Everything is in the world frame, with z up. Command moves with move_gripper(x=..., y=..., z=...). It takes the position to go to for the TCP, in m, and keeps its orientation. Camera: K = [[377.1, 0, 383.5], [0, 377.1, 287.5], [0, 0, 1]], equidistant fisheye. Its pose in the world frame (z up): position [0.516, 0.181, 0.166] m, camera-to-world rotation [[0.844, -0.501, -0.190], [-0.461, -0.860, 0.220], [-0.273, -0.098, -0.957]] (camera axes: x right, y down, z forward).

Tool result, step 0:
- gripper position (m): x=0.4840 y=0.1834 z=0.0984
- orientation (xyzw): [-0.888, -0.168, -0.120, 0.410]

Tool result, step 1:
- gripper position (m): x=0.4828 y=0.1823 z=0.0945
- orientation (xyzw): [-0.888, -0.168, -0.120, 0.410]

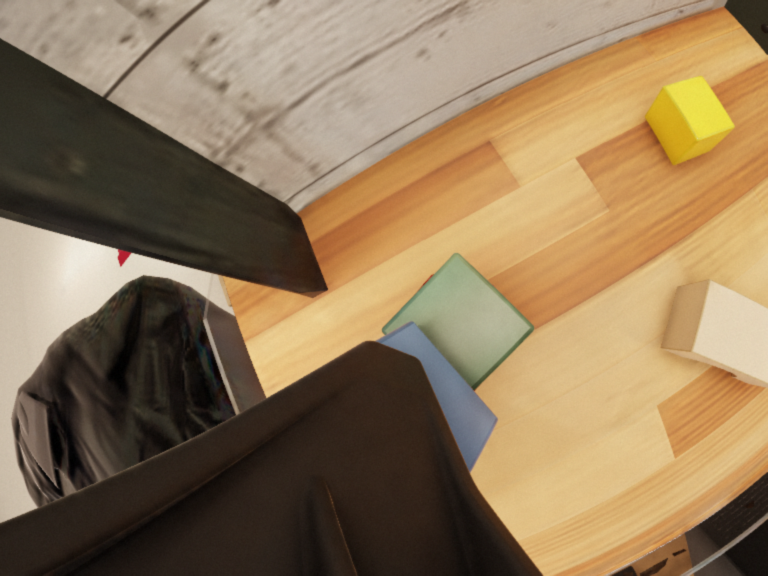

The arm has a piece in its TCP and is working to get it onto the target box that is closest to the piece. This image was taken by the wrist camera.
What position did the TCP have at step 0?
x=0.4840 y=0.1834 z=0.0984

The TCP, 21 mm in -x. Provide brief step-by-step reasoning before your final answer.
Now at x=0.4828 y=0.1823 z=0.0945
Move by x=-0.0210 y=0.0000 z=0.0000
x: 0.4828 - 0.0210 = 0.4618
y: 0.1823 + 0.0000 = 0.1823
z: 0.0945 + 0.0000 = 0.0945
So: move_gripper(x=0.4618, y=0.1823, z=0.0945)
